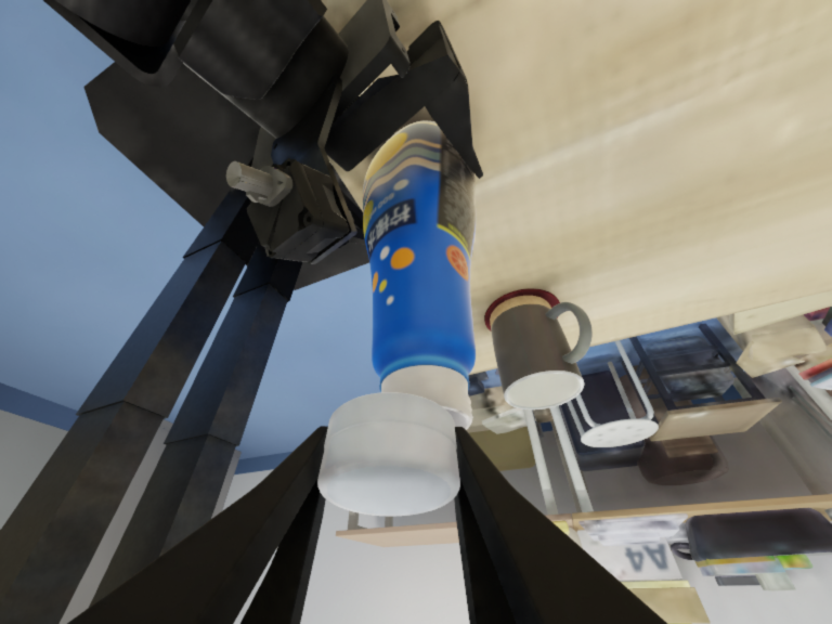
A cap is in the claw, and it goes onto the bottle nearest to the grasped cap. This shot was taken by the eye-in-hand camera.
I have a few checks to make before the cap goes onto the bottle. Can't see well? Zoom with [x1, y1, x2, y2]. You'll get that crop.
[220, 250, 550, 580]
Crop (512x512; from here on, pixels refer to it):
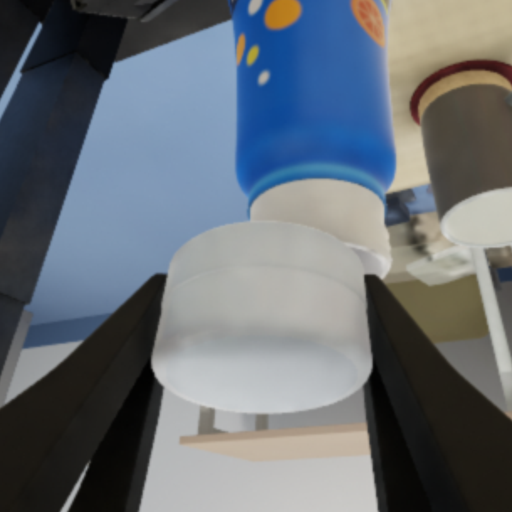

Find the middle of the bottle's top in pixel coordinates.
(318, 271)

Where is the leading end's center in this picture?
(267, 276)

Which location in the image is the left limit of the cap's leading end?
(170, 276)

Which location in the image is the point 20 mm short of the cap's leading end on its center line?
(262, 377)

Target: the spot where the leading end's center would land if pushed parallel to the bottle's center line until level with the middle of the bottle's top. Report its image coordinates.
(268, 249)

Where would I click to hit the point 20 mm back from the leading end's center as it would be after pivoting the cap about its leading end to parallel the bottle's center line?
(263, 382)

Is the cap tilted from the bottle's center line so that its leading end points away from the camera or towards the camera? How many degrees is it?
away, 8°

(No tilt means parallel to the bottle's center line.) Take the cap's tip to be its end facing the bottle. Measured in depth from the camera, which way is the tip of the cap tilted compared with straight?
Away from the camera

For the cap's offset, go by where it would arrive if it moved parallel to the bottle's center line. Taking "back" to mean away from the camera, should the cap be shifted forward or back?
back

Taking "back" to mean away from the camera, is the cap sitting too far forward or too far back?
too far forward
